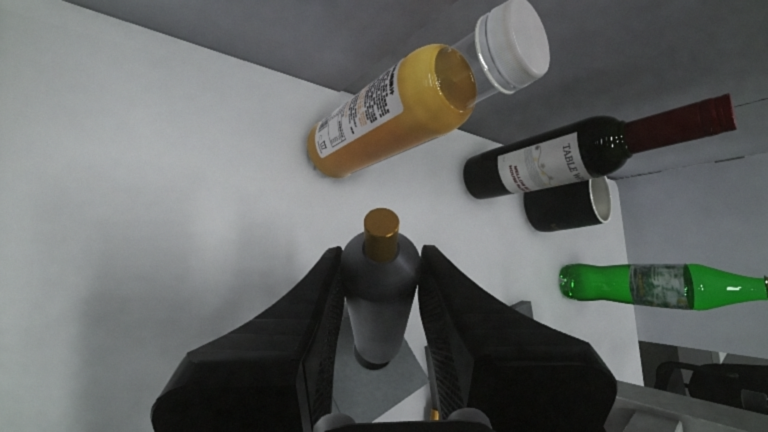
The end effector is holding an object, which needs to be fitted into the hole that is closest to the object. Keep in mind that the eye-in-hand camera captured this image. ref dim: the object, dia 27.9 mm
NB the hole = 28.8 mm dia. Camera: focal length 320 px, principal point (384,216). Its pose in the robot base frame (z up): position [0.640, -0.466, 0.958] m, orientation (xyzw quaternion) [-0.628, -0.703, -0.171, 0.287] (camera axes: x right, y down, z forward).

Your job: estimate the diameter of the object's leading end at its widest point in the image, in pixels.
49 px
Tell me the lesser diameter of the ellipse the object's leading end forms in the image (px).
47 px
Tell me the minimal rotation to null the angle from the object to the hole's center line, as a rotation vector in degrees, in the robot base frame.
[-2, 7, 5]
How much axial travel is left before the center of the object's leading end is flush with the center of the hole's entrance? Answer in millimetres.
Can't tell exactly from nearly end-on: probably 22 to 47 mm. A side view would settle it.
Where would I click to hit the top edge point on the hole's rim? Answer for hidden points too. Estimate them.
(374,325)
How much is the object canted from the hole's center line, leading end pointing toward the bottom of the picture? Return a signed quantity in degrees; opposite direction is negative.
9
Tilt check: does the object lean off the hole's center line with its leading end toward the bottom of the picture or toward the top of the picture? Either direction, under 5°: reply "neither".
Down
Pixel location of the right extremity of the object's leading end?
(402,338)
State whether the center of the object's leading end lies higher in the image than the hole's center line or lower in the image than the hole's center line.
Higher
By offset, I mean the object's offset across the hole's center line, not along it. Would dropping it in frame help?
Yes
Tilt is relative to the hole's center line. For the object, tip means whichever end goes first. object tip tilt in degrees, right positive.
2
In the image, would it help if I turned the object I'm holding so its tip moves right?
No
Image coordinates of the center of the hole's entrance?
(374,347)
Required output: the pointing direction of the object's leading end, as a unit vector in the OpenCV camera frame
[-0.02, 0.58, 0.82]
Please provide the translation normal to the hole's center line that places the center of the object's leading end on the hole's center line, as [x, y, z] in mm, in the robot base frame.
[2.0, -1.6, -0.4]
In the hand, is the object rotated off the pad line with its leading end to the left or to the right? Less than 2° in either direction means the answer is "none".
none
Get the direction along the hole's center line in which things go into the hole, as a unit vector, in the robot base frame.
[0.27, 0.56, -0.78]
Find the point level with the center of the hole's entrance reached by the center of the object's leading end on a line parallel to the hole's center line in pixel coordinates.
(376,343)
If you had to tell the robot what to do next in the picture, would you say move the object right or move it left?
I'd say move it left.
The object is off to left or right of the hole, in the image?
Right
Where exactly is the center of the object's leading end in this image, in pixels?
(378,338)
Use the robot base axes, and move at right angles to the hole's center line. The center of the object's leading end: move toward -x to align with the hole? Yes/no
No
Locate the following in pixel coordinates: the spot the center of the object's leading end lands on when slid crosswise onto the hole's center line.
(375,342)
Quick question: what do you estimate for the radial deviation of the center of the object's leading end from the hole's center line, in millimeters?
2.6 mm
